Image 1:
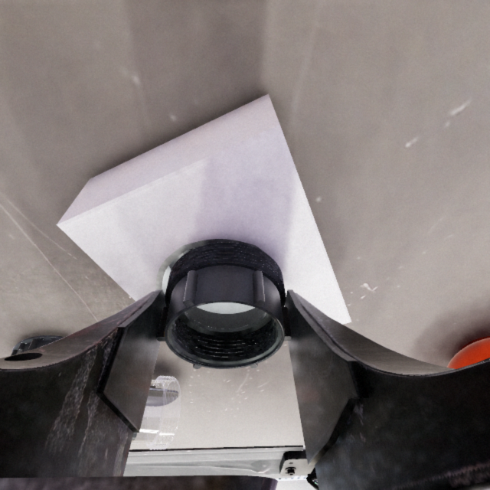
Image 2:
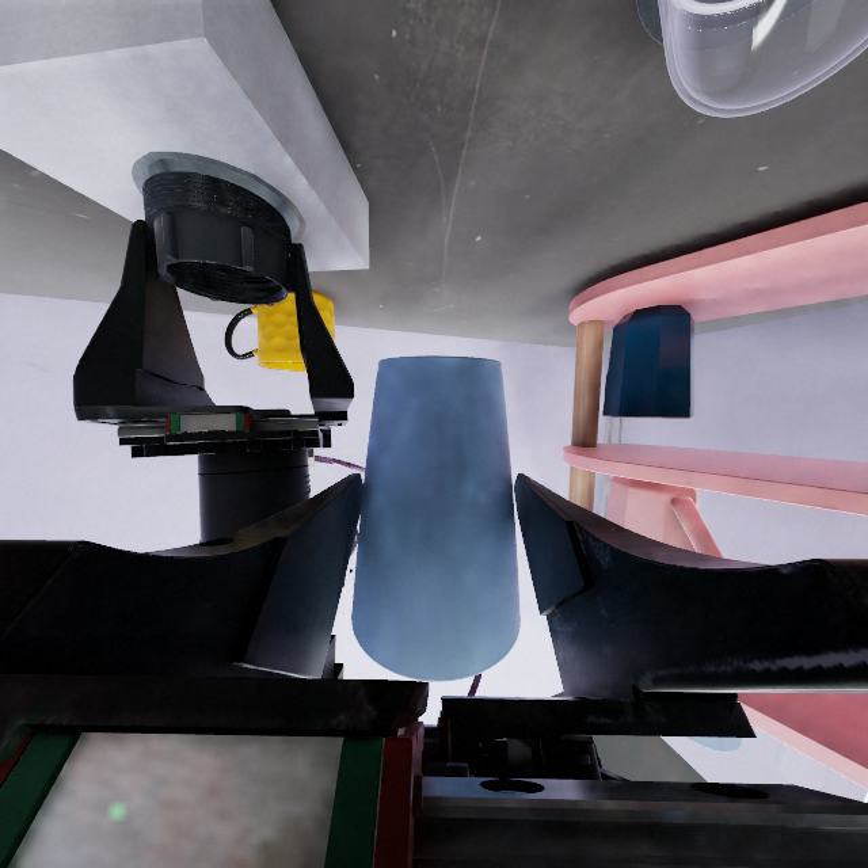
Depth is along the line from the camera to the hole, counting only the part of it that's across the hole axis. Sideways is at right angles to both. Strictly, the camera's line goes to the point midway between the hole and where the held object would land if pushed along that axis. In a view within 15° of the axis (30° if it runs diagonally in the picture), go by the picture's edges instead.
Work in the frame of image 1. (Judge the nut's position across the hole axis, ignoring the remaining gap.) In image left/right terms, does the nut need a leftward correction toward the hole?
Yes

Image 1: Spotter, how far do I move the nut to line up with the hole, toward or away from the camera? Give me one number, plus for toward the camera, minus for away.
-4.3 mm

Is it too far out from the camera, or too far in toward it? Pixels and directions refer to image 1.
Too far in toward the camera, 4.3 mm.

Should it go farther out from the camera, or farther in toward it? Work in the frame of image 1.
Farther out from the camera, 4.3 mm.
